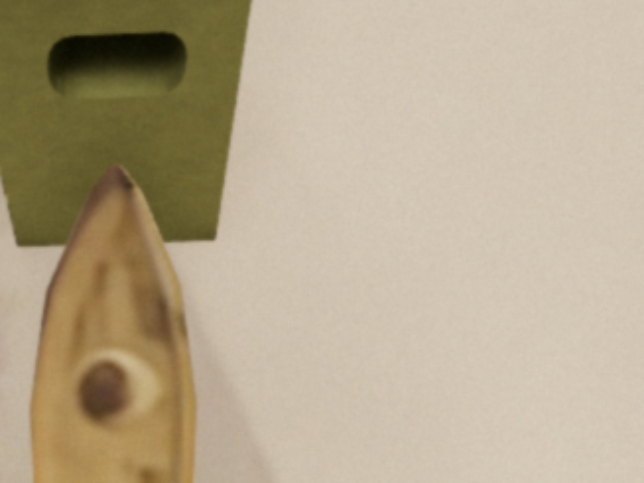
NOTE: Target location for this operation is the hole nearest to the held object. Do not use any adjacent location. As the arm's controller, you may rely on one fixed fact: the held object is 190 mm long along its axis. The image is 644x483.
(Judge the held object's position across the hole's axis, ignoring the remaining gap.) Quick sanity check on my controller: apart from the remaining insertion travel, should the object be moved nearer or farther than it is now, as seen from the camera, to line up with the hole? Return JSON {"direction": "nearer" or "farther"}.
{"direction": "nearer"}
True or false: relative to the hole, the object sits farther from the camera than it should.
True
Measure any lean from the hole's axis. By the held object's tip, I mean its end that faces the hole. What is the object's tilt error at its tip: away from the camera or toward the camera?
The tip is off by 3° away from the camera.
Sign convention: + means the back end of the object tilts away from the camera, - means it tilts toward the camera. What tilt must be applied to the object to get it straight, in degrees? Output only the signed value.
+3
